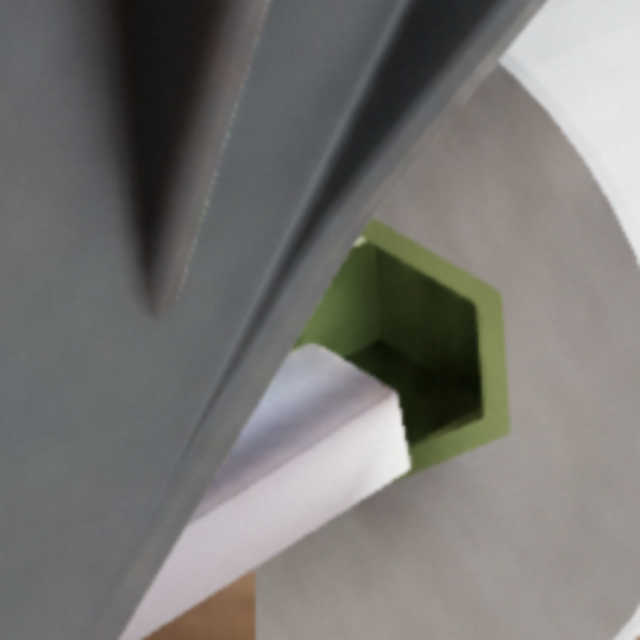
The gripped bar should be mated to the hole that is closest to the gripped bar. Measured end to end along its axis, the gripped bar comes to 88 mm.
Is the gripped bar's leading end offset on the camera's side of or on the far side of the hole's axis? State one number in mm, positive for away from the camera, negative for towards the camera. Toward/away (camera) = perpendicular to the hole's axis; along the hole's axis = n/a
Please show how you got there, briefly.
Leading end at (336, 412), hole at (372, 350)
Gap along the axis ≈ 2.8 mm
Pushed straight in, it lands at (366, 396)
Its miss has a component of 26.5 px away from the camera
Scale that way ≈ 10.62 px/mm
Offset = 26.5 / 10.62 = 2.5 mm
=> 2.5
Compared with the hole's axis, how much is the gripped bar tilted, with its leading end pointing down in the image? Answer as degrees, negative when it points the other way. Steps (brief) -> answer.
Leading end at (336, 412)
10 mm back along its center line: (221, 480)
If it were straight, that would be at (220, 472)
The difference has a component of 7.2 px down in the image
At about 17.06 px/mm, that's 7.2 / 17.06 = 0.4 mm
Its tail end leans asin(0.4 / 10) = 2° that way, so its leading end points up in the image
=> -2
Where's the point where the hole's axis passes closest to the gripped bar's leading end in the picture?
(342, 366)
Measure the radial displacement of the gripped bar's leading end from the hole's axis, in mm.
3.4 mm
